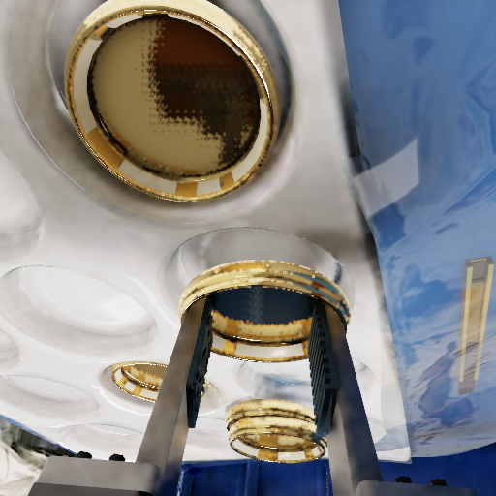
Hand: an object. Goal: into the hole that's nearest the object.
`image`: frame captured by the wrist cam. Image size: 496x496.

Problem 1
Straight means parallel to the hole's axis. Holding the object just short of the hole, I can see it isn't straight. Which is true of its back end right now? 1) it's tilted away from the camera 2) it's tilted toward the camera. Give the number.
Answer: 1
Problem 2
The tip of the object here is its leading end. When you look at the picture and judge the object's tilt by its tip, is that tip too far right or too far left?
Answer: The tip is too far left.
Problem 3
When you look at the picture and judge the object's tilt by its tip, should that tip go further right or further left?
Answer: The tip should go further right.
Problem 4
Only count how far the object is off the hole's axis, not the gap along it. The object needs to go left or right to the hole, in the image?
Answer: Left
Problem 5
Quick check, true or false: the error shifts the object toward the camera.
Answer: True
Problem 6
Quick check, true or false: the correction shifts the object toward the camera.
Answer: False
